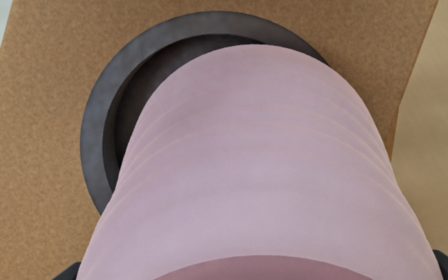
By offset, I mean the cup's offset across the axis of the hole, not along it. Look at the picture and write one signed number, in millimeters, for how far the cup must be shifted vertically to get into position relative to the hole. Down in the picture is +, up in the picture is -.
-1.5 mm

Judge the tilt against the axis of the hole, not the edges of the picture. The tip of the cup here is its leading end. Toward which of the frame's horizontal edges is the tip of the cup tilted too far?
Toward the top edge

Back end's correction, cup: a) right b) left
a

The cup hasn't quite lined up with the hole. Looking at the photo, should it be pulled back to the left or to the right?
It should be pulled back to the left.

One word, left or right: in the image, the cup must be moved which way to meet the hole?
left
